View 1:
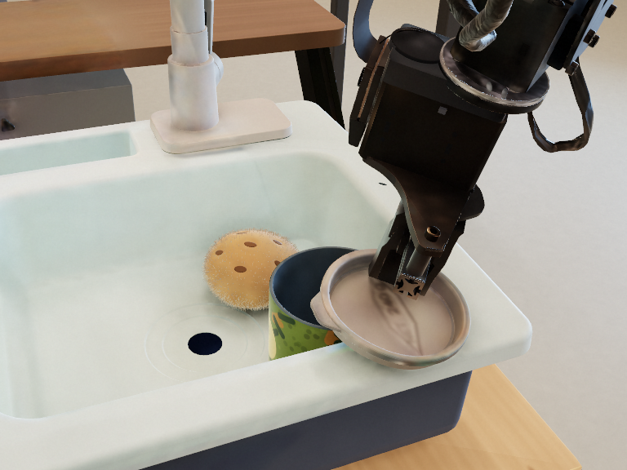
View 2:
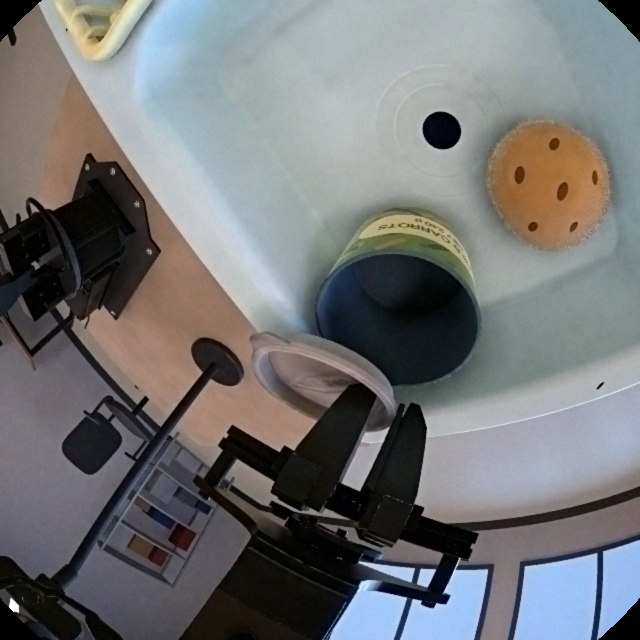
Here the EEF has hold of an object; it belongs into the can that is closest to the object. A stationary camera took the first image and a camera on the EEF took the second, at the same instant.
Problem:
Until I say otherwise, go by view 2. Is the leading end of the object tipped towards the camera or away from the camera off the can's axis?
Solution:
towards
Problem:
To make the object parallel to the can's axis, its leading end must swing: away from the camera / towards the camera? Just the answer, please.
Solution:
away
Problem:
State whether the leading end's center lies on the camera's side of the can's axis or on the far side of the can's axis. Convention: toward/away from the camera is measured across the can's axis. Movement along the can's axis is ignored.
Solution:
far side
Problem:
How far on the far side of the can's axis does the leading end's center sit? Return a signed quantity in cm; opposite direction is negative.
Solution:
3.06
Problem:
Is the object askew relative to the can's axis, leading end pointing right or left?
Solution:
right
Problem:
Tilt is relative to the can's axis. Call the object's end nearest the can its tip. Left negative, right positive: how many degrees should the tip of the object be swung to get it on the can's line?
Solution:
-2°
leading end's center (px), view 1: (390, 315)
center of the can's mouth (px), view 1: (337, 284)
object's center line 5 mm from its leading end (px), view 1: (393, 307)
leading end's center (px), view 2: (327, 378)
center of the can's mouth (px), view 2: (395, 329)
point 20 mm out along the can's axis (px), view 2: (387, 368)
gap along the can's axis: 0.73 cm
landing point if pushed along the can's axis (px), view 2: (332, 366)
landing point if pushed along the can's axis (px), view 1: (388, 328)
